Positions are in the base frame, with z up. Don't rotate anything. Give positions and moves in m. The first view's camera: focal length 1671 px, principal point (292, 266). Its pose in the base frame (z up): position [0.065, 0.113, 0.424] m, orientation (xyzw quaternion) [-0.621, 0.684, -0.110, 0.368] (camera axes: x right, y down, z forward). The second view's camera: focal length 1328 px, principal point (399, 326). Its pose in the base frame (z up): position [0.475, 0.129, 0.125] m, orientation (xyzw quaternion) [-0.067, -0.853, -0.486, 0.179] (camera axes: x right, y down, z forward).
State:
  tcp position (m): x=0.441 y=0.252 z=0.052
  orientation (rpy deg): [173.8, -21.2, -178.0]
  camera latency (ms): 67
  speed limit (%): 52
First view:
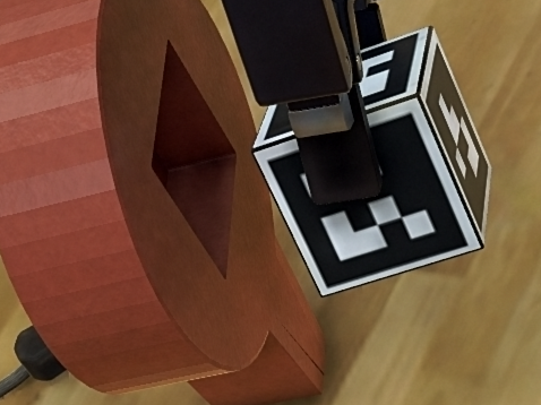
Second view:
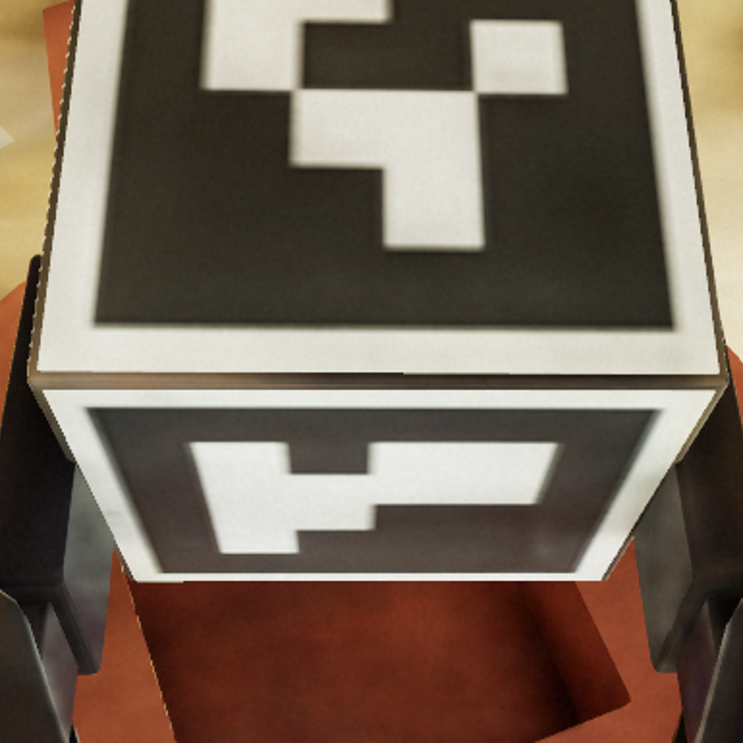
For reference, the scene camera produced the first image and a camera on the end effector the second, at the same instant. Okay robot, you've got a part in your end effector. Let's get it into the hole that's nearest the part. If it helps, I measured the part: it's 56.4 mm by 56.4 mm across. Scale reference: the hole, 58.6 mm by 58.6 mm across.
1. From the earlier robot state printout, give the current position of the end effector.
x=0.441 y=0.252 z=0.052
